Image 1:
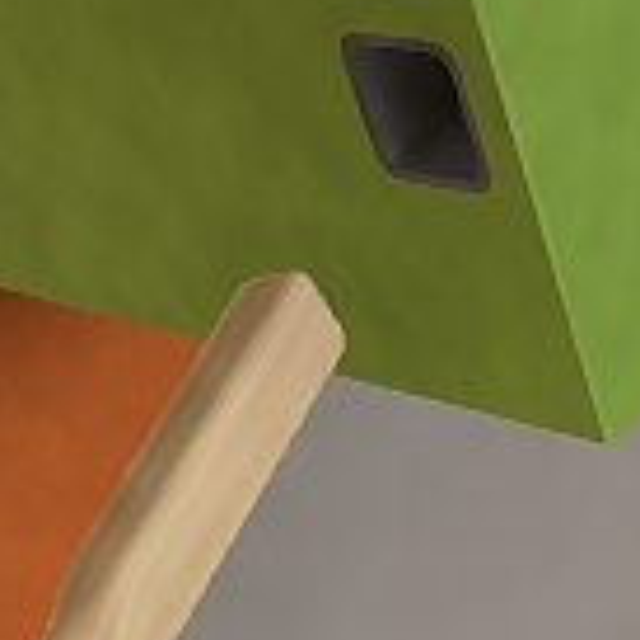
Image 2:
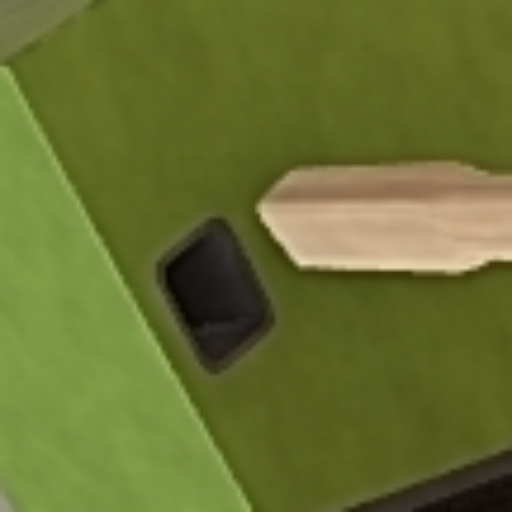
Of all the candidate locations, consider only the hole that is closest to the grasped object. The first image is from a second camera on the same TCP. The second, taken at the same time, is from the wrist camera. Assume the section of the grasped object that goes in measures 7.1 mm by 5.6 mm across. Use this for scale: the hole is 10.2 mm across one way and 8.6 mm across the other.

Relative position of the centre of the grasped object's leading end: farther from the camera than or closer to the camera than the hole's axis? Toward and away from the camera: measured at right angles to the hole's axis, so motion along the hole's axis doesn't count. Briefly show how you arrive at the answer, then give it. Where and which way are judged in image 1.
Image 1: leading end at [299, 305], hole at [415, 113]
Image 2: leading end at [294, 218], hole at [215, 295]
Let g be the gap along the axis, d the offset away from image 1's camera, and s the offset downward in image 1
s ≈ 3.7 mm
In image 1 it looks 13.4 mm out along the axis: 0.82 g + 0.57 d - 0.01 s = 13.4
In image 2 it looks -5.4 mm across the axis (down is positive): -0.89 d - 0.45 s = -5.4
Solving: g = 13.5 mm, d = 4.2 mm
Answer: farther
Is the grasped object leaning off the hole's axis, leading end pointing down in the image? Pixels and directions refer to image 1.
no
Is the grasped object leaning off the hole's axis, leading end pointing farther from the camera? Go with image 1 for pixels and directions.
yes
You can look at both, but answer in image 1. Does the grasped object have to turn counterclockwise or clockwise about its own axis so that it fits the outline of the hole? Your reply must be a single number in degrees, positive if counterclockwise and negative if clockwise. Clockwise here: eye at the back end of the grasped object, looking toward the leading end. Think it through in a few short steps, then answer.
Across its leading end, its midline runs from [273, 265] to [324, 345]
Matched to the hole, that would run from [281, 264] to [316, 345]
So it's rolled about 10° counterclockwise
Answer: -10
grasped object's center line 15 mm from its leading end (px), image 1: [203, 466]
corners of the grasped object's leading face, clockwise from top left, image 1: [240, 272], [306, 258], [357, 339], [291, 350]
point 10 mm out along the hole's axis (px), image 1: [318, 207]
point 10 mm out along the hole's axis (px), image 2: [289, 284]
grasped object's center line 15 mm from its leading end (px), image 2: [380, 217]
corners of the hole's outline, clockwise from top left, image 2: [157, 271], [220, 220], [272, 317], [211, 370]
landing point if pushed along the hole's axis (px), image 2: [194, 236]
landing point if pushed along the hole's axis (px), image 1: [426, 179]
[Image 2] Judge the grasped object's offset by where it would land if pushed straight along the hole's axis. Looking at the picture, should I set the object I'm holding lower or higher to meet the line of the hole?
lower
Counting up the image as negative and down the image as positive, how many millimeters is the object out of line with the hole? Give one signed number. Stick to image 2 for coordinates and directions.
-5.4 mm
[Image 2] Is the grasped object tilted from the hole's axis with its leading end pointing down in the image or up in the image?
up
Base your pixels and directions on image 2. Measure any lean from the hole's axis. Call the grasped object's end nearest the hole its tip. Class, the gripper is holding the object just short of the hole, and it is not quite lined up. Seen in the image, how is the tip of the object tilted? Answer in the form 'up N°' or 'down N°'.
up 5°
